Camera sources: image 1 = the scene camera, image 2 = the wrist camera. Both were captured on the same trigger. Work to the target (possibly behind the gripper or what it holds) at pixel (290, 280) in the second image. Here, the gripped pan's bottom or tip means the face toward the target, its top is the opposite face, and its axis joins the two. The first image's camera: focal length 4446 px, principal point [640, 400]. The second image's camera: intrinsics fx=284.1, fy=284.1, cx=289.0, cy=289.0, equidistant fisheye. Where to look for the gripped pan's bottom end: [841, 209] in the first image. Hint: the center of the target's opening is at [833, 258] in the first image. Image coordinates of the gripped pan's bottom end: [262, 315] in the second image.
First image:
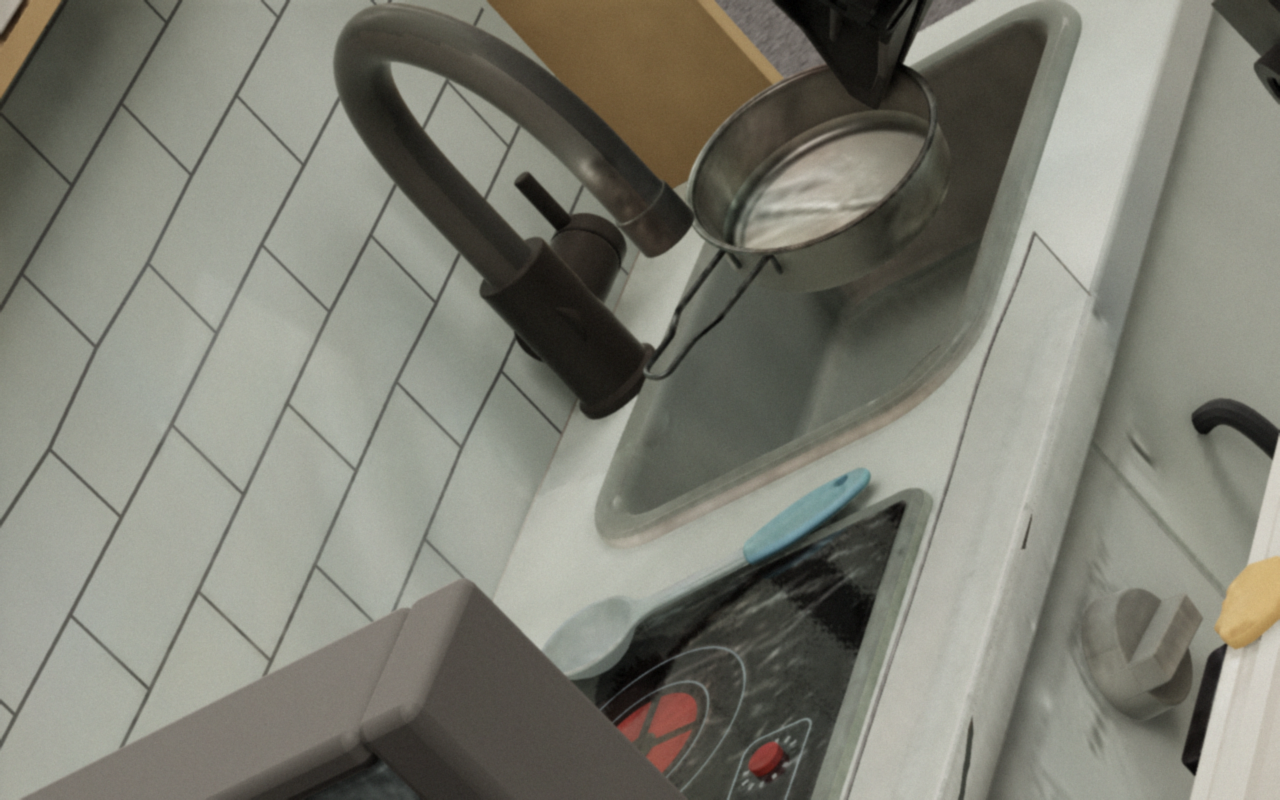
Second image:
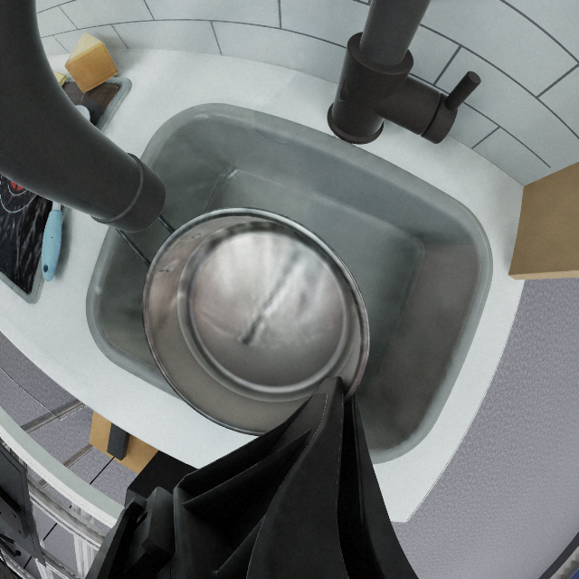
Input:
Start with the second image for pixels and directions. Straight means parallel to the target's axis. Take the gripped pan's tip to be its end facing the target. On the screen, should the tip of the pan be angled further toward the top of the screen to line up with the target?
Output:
No
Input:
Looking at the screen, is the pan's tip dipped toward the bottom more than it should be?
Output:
No
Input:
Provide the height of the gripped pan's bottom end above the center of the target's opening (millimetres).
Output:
18.6 mm
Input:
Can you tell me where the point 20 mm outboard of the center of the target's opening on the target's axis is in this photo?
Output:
[290, 278]
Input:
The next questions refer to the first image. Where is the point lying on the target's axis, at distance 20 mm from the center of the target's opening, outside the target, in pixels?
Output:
[799, 220]
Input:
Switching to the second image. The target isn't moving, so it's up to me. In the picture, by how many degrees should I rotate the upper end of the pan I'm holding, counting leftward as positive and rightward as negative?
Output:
-13.4°
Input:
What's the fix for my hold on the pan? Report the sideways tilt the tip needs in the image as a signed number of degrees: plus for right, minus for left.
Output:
-13.4°
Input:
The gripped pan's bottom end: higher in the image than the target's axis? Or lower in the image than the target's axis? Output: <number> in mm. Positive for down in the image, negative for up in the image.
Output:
+17.5
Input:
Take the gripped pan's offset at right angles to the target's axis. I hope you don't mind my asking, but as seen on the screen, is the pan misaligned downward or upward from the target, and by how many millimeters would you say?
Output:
Downward, 17.5 mm
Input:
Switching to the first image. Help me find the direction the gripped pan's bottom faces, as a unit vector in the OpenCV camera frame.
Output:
[0.43, 0.67, 0.61]
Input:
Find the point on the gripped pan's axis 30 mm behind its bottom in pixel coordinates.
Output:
[808, 151]
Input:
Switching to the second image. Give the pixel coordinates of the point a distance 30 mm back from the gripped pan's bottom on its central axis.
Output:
[236, 339]
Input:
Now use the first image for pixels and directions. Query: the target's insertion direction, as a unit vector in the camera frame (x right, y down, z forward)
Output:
[0.64, 0.68, 0.36]
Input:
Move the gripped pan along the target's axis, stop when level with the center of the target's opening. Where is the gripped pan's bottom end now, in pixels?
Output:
[873, 245]
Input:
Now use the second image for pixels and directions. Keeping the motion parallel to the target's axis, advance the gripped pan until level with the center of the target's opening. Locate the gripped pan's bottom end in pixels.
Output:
[265, 312]
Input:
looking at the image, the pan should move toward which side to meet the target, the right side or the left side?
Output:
the right side
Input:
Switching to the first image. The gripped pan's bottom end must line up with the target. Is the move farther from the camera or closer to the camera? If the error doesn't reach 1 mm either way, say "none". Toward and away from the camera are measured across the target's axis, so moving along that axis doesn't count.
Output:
Farther
